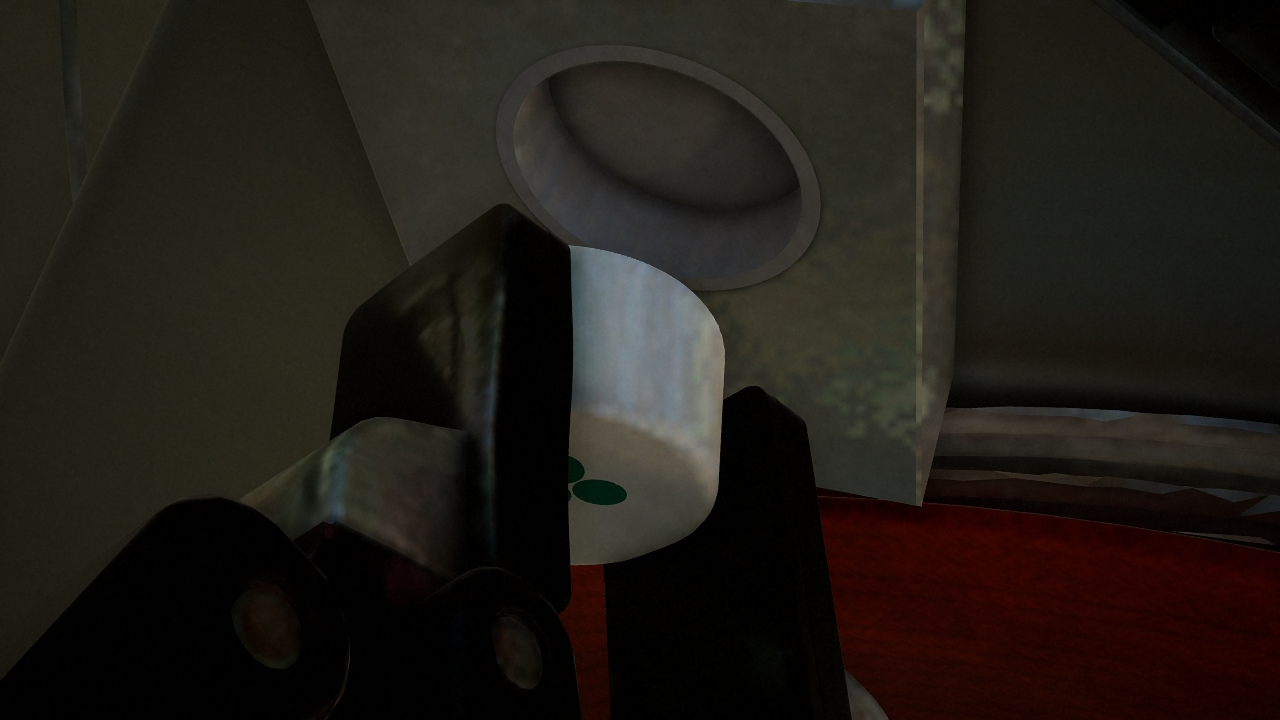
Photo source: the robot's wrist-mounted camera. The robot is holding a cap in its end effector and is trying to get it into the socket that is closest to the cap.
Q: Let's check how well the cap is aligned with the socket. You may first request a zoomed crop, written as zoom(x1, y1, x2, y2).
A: zoom(420, 10, 990, 580)
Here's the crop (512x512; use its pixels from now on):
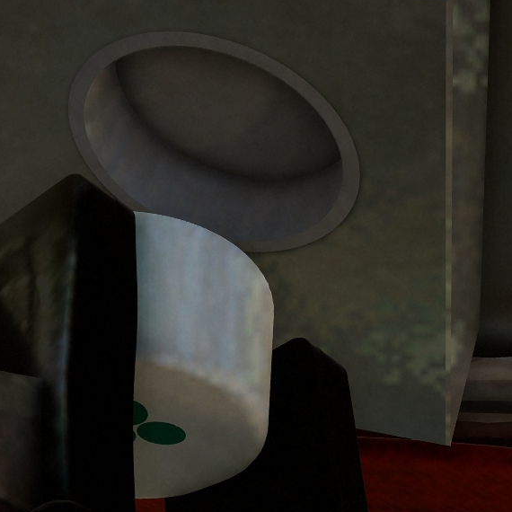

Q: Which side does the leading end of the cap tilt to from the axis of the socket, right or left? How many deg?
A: left, 14°

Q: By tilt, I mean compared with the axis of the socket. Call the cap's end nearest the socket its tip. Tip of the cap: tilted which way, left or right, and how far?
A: 14° to the left

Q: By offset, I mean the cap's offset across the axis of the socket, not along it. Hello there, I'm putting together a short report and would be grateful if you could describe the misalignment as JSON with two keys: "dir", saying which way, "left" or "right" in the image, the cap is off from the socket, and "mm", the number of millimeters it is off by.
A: {"dir": "left", "mm": 1}

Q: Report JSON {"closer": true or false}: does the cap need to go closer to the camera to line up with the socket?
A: {"closer": true}

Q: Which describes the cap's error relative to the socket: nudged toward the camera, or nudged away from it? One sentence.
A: It's nudged away from the camera.

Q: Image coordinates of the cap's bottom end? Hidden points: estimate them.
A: (134, 294)

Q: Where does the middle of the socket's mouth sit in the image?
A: (211, 150)

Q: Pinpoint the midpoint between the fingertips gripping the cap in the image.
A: (147, 320)

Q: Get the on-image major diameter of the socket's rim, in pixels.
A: 271 px

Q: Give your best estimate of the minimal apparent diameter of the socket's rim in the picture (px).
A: 177 px

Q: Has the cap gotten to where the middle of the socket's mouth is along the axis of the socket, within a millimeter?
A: no

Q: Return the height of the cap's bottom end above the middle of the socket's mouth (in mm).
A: 20 mm

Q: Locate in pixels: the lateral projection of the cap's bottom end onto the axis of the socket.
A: (153, 286)

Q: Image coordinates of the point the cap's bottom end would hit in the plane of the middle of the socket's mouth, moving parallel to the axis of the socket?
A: (192, 160)
